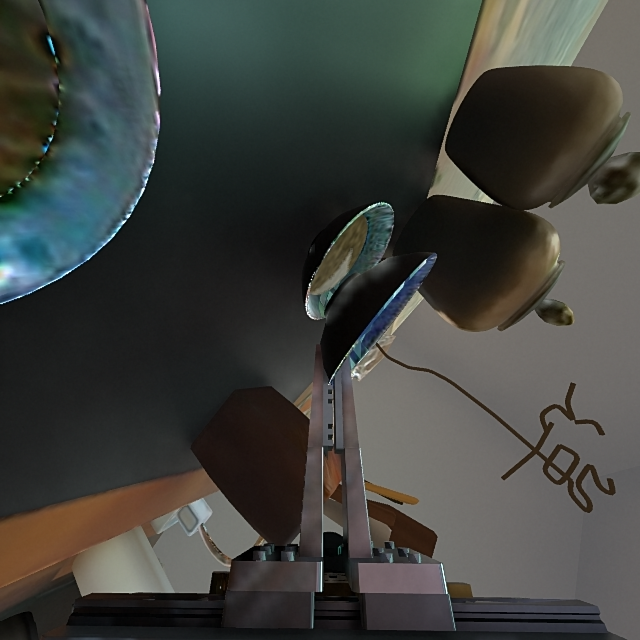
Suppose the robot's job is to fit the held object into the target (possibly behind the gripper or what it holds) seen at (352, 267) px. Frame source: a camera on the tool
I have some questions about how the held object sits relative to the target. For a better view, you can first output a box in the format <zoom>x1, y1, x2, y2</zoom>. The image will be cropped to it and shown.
<zoom>90, 190, 410, 510</zoom>
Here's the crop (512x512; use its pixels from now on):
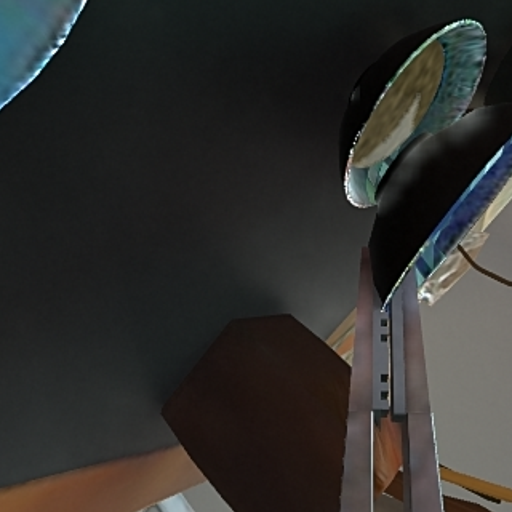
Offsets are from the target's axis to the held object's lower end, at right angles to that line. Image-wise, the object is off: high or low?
Low
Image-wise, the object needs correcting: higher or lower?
Higher
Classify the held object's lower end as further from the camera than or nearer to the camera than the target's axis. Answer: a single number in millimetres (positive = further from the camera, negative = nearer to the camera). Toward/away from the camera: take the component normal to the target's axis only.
-30.7
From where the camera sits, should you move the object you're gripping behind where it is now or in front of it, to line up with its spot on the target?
Behind
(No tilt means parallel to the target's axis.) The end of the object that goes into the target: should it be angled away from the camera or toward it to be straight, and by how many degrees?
Away from the camera, 4°
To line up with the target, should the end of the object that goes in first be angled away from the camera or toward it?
away
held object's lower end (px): [402, 168]
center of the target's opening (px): [420, 124]
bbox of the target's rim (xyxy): [350, 27, 483, 203]
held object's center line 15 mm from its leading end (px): [438, 195]
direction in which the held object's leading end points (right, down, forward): [-0.75, -0.61, 0.27]
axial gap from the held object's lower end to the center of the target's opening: 16.3 mm
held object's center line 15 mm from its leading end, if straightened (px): [437, 194]
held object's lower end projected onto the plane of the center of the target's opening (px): [367, 141]
